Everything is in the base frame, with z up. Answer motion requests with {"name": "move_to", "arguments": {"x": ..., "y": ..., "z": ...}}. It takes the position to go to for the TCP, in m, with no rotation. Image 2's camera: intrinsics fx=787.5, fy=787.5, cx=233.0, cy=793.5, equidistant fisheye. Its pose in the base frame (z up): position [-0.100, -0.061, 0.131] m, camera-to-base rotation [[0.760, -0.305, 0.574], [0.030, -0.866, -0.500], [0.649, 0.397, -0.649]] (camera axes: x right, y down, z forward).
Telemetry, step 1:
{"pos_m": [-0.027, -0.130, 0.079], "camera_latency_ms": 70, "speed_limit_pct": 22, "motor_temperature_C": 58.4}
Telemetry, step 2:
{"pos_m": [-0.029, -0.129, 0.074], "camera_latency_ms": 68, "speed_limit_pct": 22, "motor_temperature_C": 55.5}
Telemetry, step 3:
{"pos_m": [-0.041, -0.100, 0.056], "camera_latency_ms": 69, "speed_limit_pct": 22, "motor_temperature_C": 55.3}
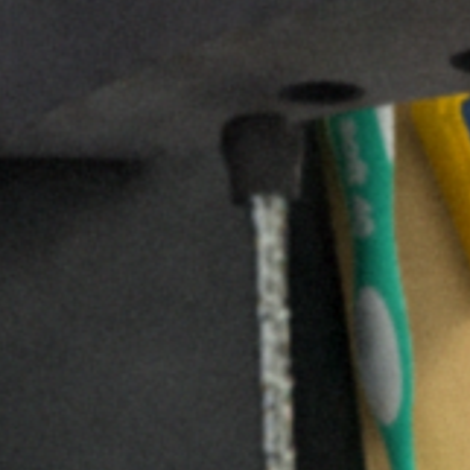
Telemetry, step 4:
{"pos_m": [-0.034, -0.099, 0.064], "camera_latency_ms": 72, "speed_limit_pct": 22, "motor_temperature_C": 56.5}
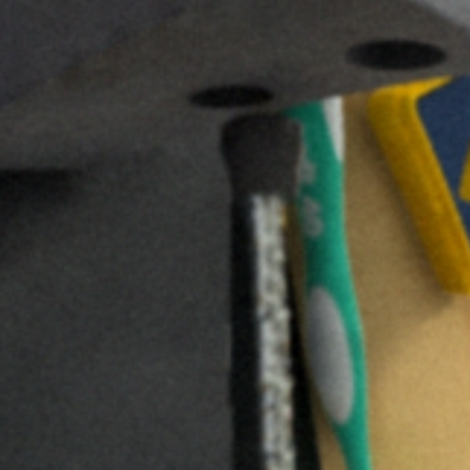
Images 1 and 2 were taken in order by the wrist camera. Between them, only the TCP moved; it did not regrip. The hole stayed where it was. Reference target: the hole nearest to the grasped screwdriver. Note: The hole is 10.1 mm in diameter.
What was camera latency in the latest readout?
72 ms
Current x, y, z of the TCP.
[-0.034, -0.099, 0.064]
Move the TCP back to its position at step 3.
{"name": "move_to", "arguments": {"x": -0.041, "y": -0.100, "z": 0.056}}
